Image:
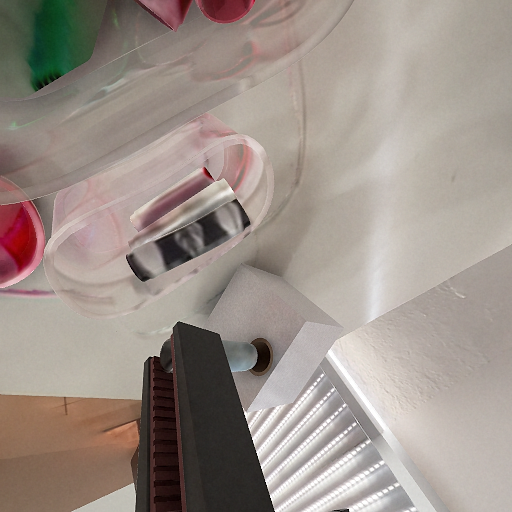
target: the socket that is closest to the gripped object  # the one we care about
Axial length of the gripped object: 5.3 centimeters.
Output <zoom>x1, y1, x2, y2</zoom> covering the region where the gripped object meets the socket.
<zoom>220, 300, 320, 400</zoom>
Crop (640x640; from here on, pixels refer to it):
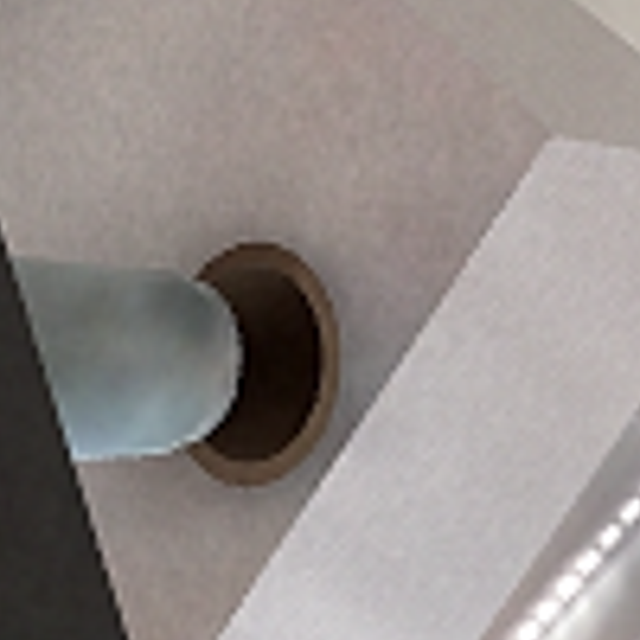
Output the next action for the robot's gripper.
Shift the gripped object 4.3 mm closer to the camera. Then slide it straight in.
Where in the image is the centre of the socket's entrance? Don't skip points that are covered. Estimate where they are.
[249, 362]
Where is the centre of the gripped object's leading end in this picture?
[183, 360]
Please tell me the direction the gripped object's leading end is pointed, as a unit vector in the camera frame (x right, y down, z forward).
[0.63, 0.27, 0.73]
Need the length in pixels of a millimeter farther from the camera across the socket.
8.7
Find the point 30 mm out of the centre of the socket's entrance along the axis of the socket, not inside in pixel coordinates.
[5, 362]
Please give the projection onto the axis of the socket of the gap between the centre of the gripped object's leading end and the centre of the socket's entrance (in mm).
4.1 mm
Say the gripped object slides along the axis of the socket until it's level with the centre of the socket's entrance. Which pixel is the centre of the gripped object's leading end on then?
[212, 360]
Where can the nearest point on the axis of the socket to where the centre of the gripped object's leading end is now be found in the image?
[220, 362]
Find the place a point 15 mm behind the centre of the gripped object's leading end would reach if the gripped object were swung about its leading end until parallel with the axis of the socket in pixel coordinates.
[64, 360]
